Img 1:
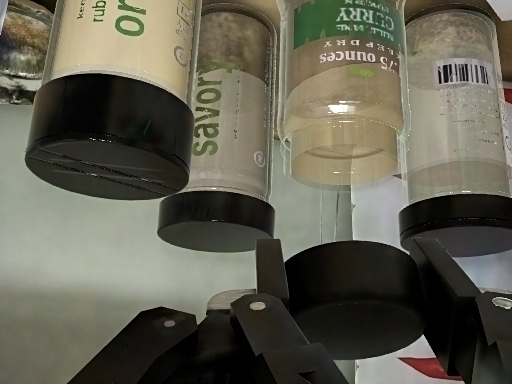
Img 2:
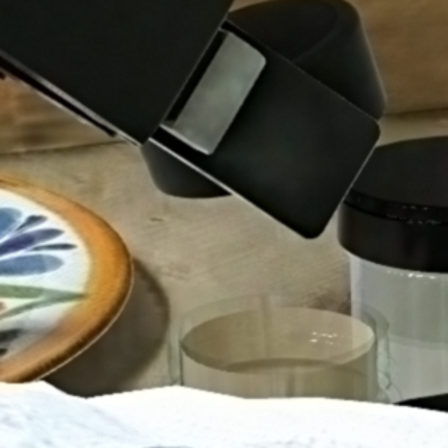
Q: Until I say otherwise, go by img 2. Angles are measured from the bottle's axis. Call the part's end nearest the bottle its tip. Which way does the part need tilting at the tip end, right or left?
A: Left
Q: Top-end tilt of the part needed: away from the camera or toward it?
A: The top end needs tilting 6° away from the camera.
